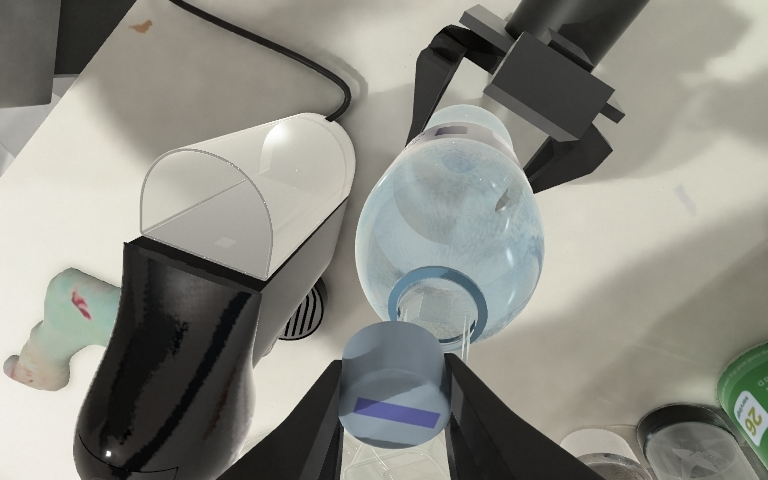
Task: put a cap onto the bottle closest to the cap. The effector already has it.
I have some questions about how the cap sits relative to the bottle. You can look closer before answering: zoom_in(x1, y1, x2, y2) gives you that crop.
zoom_in(270, 250, 500, 480)
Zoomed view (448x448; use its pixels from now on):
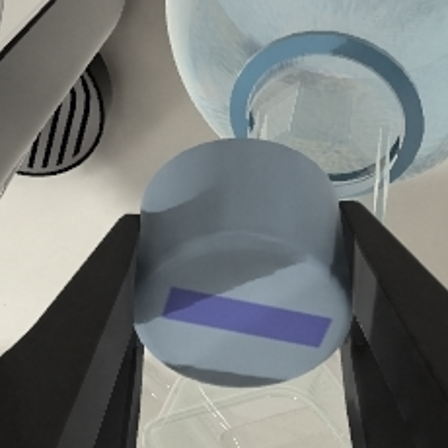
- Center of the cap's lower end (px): x=240, y=217
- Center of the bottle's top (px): x=313, y=191
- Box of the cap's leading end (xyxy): [140, 138, 340, 287]
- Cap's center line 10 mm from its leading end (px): x=241, y=272
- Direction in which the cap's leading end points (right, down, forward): [0.01, -0.46, 0.89]
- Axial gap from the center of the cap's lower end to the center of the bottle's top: 7 mm
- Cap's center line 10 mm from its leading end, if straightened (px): x=226, y=268
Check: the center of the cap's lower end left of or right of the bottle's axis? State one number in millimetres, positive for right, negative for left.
-10
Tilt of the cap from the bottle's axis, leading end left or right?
Left
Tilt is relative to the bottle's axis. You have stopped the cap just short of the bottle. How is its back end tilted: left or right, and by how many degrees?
Right, 12°
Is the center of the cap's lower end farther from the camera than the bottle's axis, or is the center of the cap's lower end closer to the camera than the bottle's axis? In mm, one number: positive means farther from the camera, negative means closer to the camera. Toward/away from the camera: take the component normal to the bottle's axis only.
2
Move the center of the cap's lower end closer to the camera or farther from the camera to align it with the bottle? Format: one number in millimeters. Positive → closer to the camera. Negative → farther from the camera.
2
